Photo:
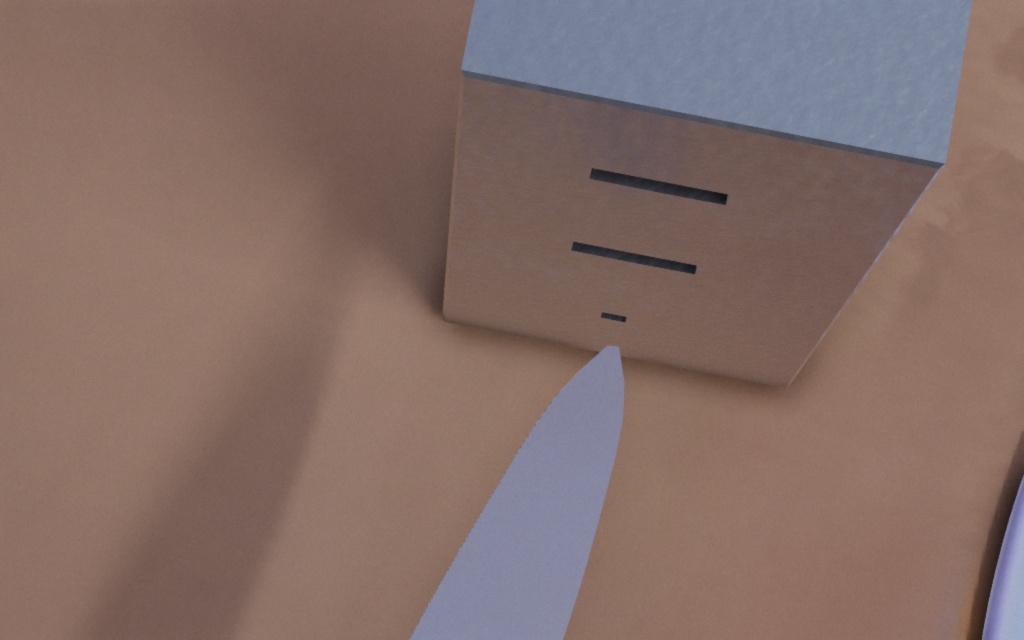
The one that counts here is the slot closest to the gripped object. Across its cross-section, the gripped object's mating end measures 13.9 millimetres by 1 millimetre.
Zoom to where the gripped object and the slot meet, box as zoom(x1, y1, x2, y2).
zoom(260, 0, 840, 580)
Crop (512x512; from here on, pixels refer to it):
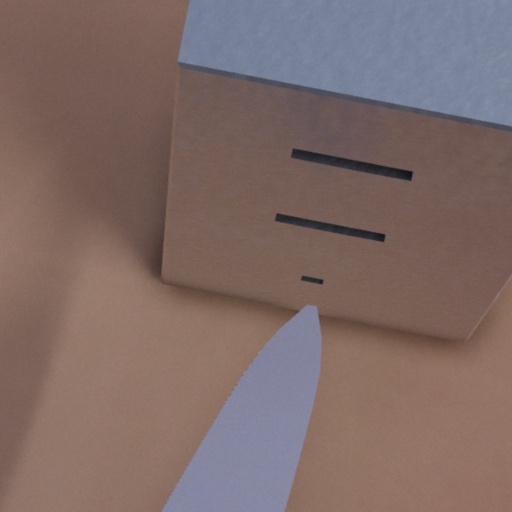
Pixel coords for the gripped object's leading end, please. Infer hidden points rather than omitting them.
(313, 305)
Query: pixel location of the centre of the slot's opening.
(330, 227)
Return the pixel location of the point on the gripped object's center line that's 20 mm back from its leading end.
(265, 416)
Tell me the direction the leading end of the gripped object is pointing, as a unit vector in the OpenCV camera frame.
[0.39, -0.89, 0.25]
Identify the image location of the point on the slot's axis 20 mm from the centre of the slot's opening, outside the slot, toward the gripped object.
(308, 344)
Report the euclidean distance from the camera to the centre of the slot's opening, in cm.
43.6 cm
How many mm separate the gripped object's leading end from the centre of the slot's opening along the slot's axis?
15.6 mm
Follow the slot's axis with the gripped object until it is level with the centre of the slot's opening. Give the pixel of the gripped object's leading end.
(330, 213)
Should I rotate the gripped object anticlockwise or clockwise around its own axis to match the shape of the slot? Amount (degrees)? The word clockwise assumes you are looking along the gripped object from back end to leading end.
Anticlockwise, 9°
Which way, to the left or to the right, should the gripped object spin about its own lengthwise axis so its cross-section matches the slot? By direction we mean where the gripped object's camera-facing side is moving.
Left
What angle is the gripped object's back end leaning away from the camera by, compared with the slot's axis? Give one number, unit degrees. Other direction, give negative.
-3
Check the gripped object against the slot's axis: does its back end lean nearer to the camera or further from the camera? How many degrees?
Nearer, 3°
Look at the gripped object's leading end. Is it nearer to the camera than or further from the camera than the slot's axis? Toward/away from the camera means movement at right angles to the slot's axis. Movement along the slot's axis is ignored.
Nearer
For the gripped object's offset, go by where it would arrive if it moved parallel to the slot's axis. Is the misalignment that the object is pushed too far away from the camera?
No
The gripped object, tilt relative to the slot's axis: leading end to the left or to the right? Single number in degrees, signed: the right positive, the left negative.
12
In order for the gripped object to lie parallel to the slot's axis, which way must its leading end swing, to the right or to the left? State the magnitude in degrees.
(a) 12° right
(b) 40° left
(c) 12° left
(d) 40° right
c
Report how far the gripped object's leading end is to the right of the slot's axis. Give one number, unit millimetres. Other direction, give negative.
-0.5
